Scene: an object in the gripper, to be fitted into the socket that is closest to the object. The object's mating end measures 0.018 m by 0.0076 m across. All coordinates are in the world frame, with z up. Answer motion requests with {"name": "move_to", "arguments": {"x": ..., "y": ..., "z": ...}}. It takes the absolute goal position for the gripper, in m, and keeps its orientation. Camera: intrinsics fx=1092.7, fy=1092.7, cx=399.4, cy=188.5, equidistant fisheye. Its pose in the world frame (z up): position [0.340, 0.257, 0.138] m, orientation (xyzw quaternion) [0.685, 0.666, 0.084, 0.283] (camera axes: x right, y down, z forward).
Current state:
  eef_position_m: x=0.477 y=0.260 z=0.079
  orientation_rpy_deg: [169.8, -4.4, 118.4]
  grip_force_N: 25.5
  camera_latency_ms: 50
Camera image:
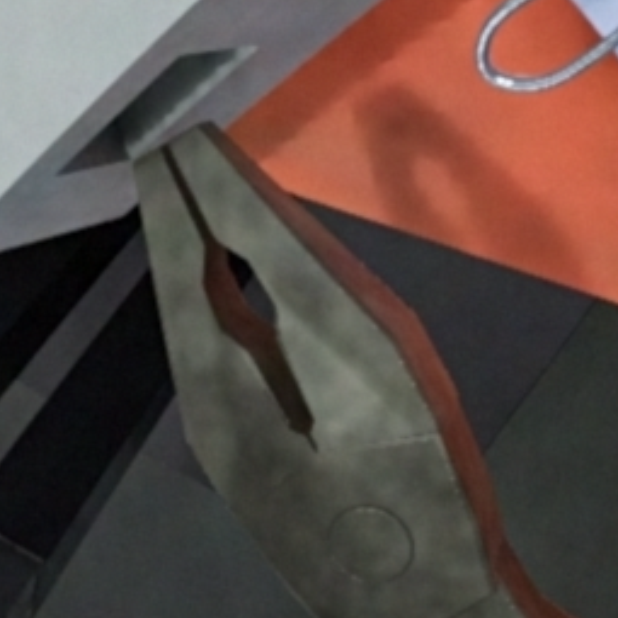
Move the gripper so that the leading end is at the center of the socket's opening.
{"name": "move_to", "arguments": {"x": 0.474, "y": 0.258, "z": 0.078}}
